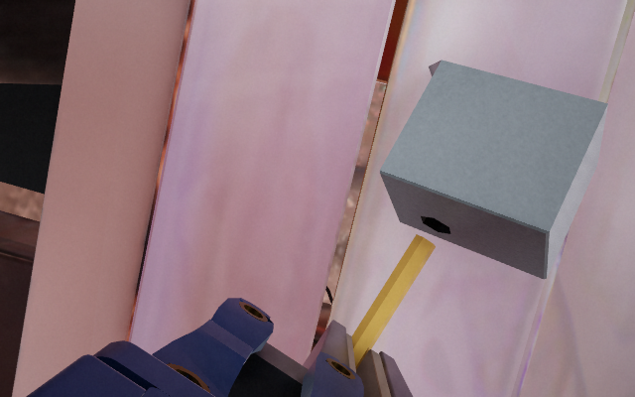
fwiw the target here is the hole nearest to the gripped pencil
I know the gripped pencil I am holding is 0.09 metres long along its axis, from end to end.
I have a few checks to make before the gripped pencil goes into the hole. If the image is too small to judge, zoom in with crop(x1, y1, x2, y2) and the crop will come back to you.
crop(350, 170, 530, 350)
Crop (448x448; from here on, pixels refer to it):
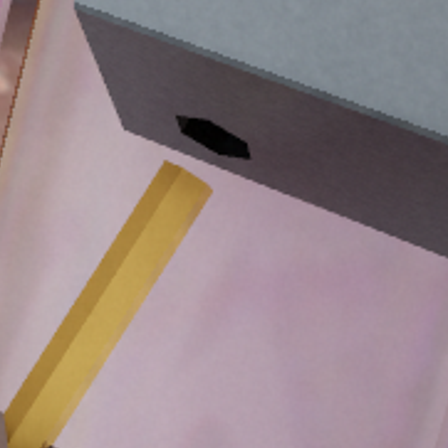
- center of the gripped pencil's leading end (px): [189, 175]
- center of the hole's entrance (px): [213, 137]
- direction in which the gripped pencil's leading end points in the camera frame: [0.54, -0.84, 0.08]
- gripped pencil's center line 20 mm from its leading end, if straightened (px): [107, 333]
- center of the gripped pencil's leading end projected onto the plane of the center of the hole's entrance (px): [213, 128]
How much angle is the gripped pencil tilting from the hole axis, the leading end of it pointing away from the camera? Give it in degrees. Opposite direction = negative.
-11
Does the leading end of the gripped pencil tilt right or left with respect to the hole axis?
right
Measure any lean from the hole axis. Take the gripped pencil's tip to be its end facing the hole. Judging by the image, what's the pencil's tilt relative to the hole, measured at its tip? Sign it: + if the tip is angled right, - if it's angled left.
5°
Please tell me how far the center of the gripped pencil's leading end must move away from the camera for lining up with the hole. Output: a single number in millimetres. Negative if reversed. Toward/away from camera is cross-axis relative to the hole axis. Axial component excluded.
2.7
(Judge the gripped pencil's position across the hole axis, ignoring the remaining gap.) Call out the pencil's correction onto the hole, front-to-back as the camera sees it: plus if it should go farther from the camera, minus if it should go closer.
+2.7 mm
